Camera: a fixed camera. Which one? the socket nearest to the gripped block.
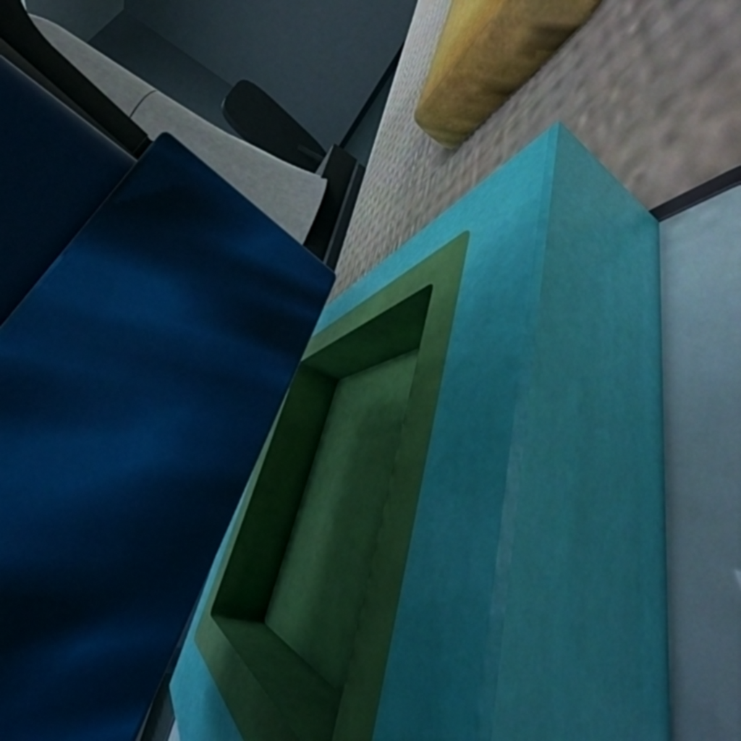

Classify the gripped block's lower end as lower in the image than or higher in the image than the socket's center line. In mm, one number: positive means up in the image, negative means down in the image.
-10

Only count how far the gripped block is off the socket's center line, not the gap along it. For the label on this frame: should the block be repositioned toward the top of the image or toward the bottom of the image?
Top

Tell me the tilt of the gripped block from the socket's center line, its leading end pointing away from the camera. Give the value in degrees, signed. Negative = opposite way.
11

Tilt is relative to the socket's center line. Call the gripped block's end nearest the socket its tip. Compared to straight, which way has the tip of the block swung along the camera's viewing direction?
Away from the camera

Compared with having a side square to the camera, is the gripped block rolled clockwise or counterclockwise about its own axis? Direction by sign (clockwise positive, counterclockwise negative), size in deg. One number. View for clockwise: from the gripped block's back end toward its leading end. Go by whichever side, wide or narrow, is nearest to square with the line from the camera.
2

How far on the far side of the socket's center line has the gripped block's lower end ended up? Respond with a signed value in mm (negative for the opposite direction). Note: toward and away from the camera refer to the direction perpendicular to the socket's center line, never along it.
-10

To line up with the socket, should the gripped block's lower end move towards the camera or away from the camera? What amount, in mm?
10 mm away
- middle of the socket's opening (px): (301, 477)
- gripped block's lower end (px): (147, 495)
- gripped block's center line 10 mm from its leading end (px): (78, 473)
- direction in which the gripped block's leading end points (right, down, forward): [0.69, 0.49, 0.54]
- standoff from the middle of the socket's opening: 28 mm
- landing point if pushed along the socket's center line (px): (303, 534)
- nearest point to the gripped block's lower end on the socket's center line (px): (169, 436)
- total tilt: 12°
